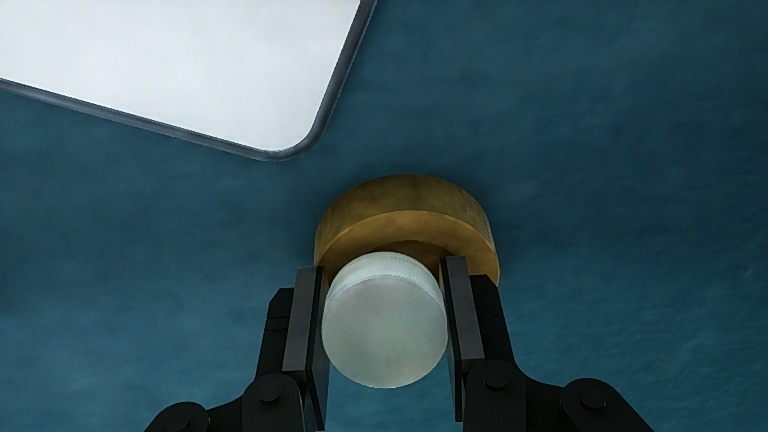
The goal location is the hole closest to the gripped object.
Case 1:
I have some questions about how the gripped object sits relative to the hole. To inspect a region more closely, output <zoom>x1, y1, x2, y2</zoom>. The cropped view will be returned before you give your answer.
<zoom>250, 102, 580, 432</zoom>
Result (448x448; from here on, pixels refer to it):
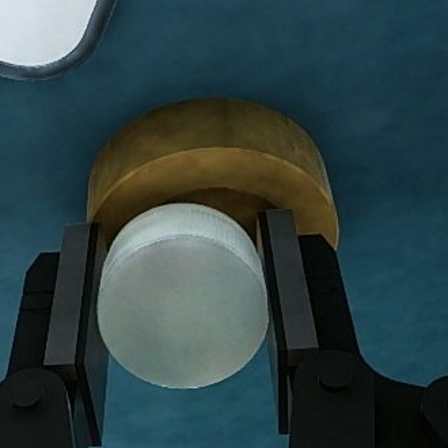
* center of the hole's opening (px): (212, 246)
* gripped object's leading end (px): (182, 274)
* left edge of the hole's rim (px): (133, 252)
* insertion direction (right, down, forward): [-0.04, -0.64, 0.76]
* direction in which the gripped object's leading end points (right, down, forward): [0.00, -0.32, 0.95]
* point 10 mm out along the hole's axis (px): (216, 283)
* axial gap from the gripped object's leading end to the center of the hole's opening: 7 mm
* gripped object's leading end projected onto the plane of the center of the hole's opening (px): (181, 247)
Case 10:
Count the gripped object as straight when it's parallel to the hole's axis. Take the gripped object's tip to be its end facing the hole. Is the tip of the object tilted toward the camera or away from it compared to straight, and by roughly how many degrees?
Away from the camera, 21.5°
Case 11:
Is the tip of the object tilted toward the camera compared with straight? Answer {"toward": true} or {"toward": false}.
{"toward": false}
